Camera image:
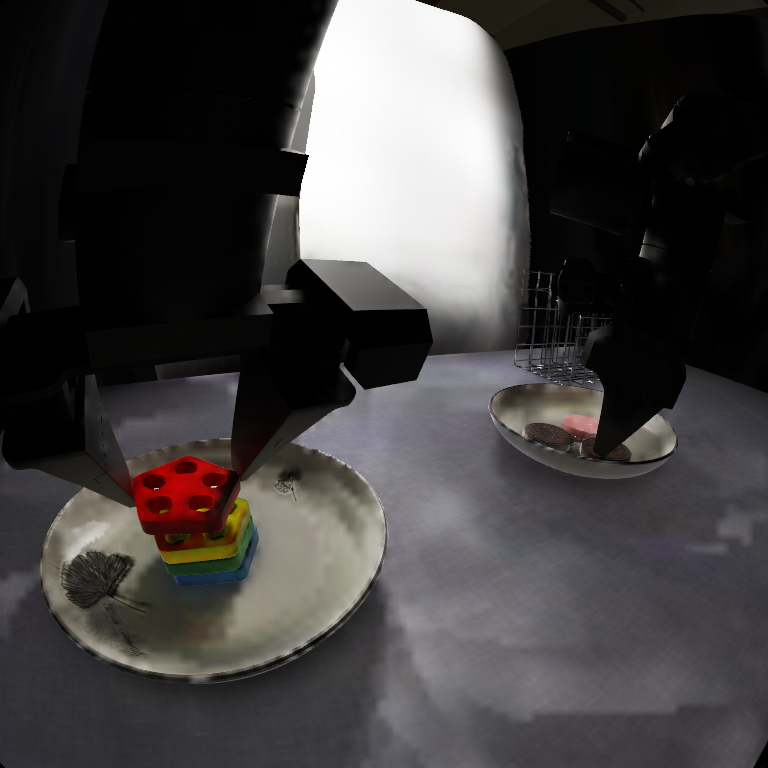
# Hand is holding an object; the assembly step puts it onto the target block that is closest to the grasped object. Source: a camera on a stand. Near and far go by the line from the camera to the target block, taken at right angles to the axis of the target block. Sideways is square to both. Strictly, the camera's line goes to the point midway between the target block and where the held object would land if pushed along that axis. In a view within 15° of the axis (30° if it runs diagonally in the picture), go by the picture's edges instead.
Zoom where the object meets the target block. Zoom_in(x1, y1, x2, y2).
zoom_in(100, 410, 310, 620)
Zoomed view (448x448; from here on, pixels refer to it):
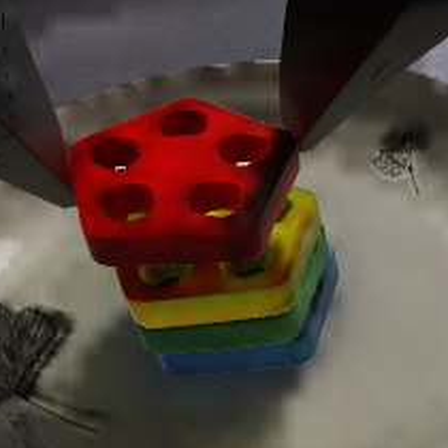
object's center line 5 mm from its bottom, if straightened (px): [178, 175]
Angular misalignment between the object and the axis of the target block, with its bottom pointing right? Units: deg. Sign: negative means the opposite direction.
-2.2
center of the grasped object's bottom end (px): [183, 194]
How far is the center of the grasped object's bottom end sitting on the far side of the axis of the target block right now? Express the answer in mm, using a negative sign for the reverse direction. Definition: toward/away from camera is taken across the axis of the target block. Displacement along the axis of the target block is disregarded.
-2.3
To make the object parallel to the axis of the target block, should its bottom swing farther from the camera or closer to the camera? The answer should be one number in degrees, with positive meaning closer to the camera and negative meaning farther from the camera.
3.7
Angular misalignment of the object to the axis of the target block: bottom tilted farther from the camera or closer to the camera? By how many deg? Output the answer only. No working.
farther, 3.7°
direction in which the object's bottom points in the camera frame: [-0.09, 0.94, 0.34]
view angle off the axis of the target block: 54.4°
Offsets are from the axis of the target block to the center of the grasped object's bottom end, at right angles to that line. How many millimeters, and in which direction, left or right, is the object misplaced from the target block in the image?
3.0 mm, left
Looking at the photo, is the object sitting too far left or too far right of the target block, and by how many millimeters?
Too far left, 3.0 mm
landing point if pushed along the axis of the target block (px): [195, 236]
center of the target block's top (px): [206, 227]
